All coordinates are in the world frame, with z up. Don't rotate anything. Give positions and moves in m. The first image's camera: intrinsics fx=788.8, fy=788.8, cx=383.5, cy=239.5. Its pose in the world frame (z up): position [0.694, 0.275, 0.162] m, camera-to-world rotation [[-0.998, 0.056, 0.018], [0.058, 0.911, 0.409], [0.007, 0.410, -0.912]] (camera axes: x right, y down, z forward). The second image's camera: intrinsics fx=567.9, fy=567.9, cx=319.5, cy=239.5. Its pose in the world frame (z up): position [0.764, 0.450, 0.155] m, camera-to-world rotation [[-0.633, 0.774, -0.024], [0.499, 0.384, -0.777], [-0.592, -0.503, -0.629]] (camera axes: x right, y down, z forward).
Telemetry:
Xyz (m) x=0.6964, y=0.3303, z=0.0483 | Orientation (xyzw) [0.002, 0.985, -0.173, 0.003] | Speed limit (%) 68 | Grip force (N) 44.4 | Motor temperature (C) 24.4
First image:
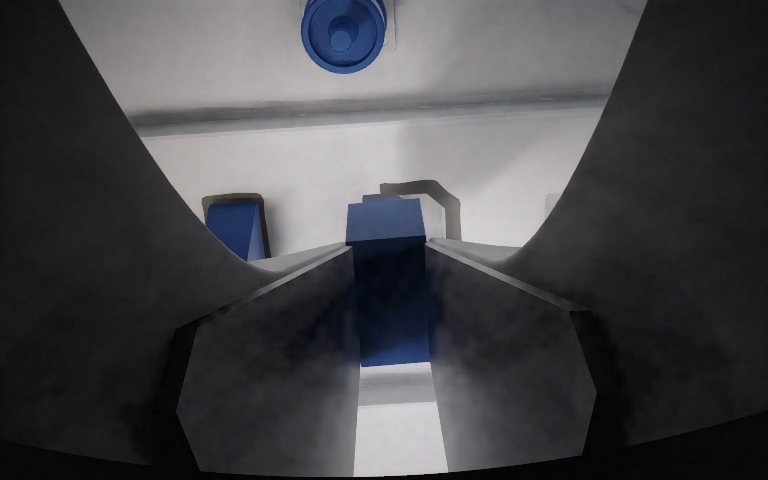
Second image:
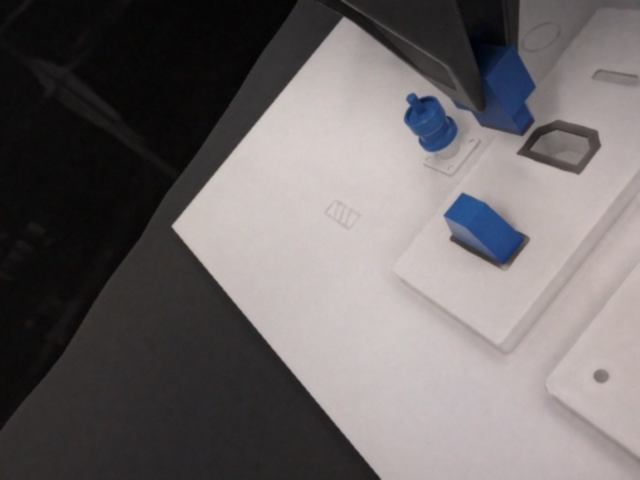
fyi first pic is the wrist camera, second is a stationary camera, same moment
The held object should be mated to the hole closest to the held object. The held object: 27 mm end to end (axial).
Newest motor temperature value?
24.4 C
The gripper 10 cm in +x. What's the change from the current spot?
x=0.1000, y=0.0000, z=0.0000
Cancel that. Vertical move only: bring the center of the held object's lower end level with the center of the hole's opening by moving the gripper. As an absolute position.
x=0.6964, y=0.3303, z=0.0318
